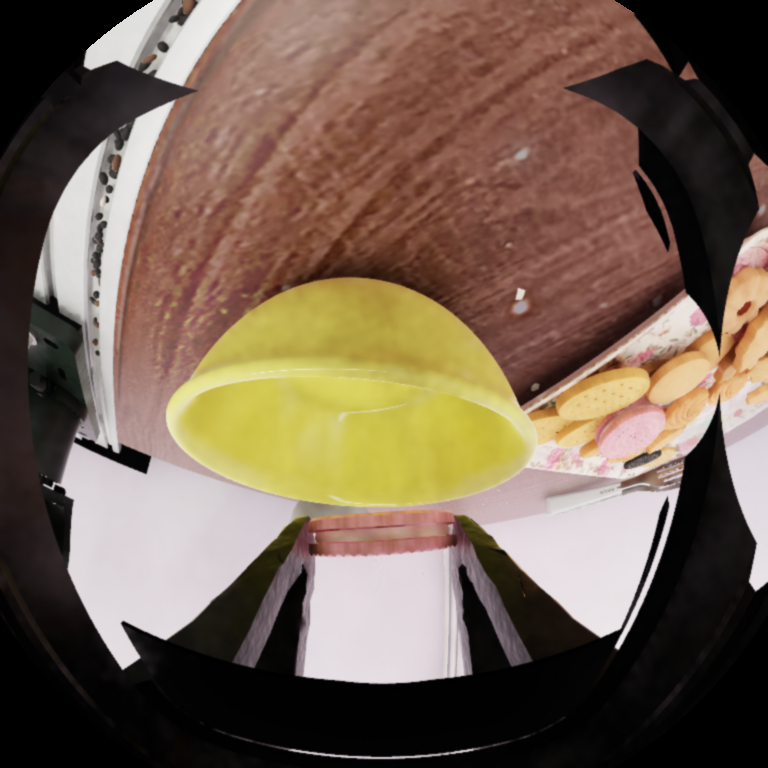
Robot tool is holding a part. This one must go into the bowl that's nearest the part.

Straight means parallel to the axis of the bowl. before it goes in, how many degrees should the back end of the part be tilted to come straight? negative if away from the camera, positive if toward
+2.6°
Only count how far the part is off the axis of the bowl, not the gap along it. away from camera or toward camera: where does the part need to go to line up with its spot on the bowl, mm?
toward camera, 5.9 mm
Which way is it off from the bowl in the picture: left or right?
Right
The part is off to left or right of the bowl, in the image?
Right
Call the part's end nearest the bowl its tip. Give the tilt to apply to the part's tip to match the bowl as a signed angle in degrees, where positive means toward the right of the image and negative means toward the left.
+5.2°
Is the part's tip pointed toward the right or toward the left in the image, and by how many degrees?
Toward the left, 5.2°
